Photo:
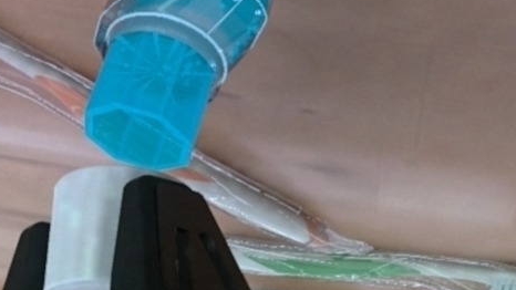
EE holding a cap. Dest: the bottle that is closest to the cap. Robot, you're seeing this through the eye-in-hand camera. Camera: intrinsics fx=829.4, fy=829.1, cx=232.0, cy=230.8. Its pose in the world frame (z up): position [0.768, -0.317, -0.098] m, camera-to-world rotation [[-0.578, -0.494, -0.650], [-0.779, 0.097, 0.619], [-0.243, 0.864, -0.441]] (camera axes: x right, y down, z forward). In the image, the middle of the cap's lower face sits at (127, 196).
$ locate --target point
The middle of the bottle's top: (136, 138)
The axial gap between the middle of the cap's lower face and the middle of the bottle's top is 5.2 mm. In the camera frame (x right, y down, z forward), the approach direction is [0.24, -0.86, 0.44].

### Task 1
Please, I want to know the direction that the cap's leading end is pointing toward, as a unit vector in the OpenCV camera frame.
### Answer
[0.04, -0.92, 0.38]
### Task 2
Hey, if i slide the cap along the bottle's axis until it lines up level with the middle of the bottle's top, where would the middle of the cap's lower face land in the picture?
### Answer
(136, 169)
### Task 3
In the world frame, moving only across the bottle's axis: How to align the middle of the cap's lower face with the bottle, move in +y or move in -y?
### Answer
-y
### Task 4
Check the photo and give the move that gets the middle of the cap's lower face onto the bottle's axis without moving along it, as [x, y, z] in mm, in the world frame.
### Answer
[7.1, -6.5, 0.0]
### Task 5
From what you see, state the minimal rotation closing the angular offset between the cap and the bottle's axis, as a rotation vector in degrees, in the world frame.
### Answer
[-7, 10, 0]
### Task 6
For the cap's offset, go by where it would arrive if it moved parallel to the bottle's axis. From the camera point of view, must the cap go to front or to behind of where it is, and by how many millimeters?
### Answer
To front, 9.4 mm
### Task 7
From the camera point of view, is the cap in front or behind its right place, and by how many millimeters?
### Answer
Behind, 9.4 mm
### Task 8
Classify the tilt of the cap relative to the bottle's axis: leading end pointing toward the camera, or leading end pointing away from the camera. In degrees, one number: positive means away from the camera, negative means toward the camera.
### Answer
-1
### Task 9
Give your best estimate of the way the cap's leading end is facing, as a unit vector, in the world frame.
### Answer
[0.18, 0.12, -0.98]
